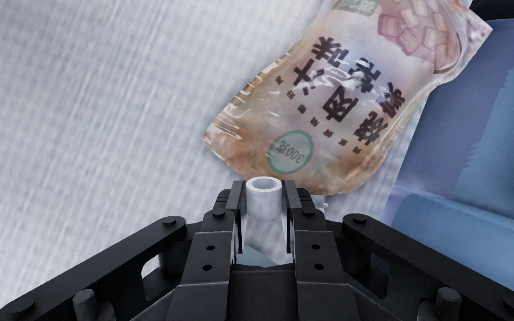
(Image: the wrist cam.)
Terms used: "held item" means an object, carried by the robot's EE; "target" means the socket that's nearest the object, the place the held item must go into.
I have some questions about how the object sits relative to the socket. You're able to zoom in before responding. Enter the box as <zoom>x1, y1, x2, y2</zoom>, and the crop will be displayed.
<zoom>160, 141, 340, 321</zoom>
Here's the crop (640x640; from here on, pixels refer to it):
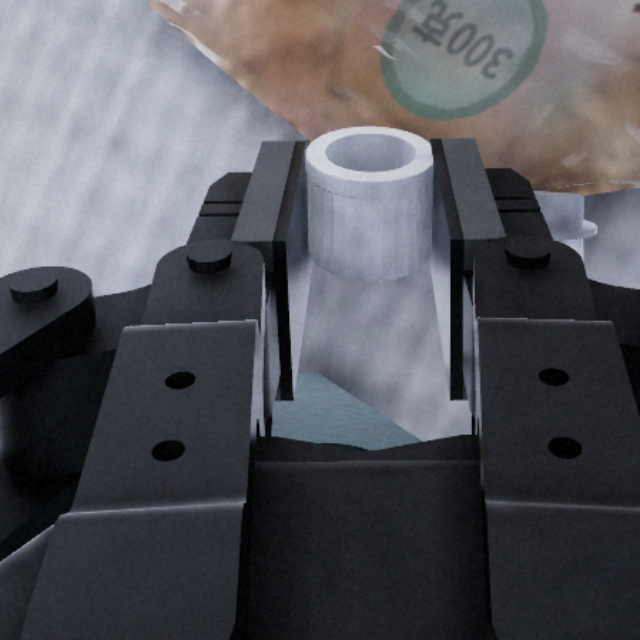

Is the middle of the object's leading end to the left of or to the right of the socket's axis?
right

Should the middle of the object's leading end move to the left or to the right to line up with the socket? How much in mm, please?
7 mm left

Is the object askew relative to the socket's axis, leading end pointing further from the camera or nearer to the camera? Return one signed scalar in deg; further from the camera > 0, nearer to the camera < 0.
20

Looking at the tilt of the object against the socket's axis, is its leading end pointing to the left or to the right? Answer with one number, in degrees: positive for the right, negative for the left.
0

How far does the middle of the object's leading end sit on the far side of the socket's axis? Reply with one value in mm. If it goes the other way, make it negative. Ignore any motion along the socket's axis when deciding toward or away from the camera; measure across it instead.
0

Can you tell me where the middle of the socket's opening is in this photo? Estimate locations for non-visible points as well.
(322, 467)

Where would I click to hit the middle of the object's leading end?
(369, 250)

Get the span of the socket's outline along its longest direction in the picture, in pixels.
130

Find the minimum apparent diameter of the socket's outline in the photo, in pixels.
52

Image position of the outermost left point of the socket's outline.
(257, 466)

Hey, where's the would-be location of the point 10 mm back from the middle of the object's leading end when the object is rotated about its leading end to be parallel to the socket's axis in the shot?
(370, 185)

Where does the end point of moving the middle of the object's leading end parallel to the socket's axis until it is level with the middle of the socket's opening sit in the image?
(368, 468)
